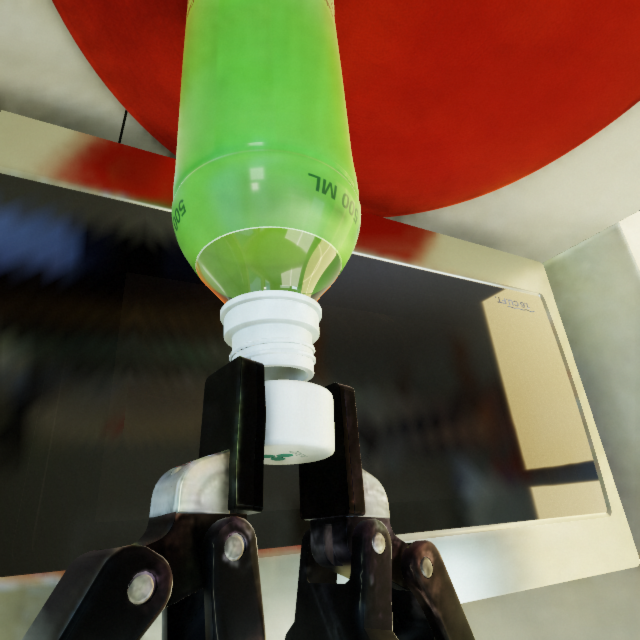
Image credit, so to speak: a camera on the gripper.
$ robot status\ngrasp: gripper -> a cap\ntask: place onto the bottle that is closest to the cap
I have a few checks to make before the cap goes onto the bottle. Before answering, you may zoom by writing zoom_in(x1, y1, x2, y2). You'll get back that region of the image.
zoom_in(200, 340, 390, 530)
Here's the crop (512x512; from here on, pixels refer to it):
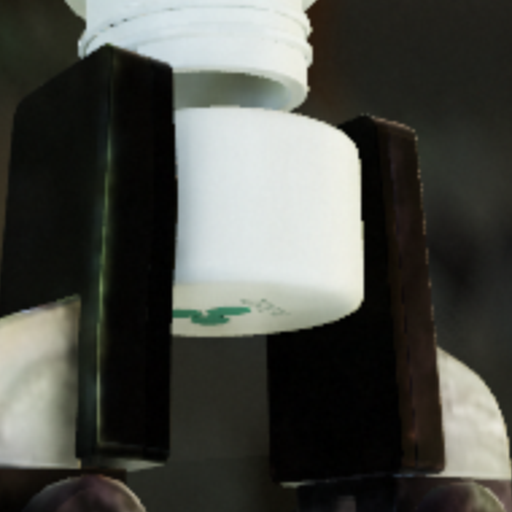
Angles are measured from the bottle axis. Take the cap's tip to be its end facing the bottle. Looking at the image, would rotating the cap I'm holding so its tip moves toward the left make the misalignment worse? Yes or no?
No
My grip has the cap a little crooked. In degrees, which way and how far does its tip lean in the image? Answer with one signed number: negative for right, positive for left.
-3°
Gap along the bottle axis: 6 mm
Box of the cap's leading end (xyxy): [85, 102, 357, 191]
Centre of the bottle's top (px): (197, 101)
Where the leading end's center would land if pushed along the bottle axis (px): (221, 99)
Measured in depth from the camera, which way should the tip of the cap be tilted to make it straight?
Toward the camera
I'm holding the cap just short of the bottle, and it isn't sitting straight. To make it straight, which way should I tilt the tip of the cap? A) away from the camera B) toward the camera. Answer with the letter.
B
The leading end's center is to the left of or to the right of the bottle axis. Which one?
Right
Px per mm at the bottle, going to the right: 8.9
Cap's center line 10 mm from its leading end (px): (222, 241)
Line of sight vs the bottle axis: 73°
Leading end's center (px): (222, 151)
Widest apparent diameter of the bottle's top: 224 px
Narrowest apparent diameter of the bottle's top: 66 px
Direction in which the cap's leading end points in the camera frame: [-0.03, -0.88, 0.47]
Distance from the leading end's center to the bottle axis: 3 mm
